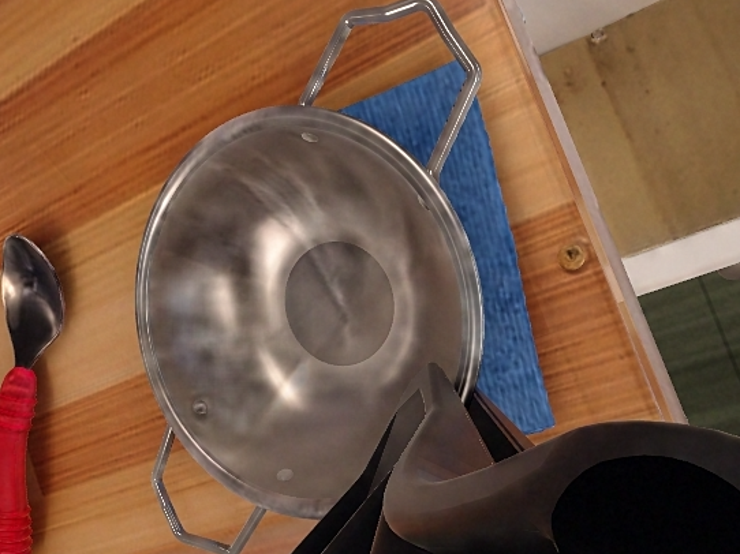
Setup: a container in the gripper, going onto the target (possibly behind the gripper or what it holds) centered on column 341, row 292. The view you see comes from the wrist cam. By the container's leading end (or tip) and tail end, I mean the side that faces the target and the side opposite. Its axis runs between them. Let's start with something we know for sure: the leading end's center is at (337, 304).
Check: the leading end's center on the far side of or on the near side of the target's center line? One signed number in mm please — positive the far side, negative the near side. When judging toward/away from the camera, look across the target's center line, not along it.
-2.9

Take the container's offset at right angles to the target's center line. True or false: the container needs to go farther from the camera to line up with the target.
True

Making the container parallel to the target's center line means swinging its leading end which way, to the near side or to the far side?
far side

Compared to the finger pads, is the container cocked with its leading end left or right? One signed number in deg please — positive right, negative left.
+25.8

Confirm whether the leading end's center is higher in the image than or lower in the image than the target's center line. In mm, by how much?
lower, 3.2 mm

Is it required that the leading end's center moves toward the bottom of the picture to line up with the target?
no
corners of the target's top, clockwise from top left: (161, 172), (467, 53), (566, 439), (238, 486)
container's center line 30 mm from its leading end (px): (275, 317)
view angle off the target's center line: 19.8°
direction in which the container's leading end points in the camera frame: [0.48, -0.11, 0.87]
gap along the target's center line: 13.5 mm
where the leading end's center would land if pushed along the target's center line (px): (352, 301)
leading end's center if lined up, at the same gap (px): (325, 294)
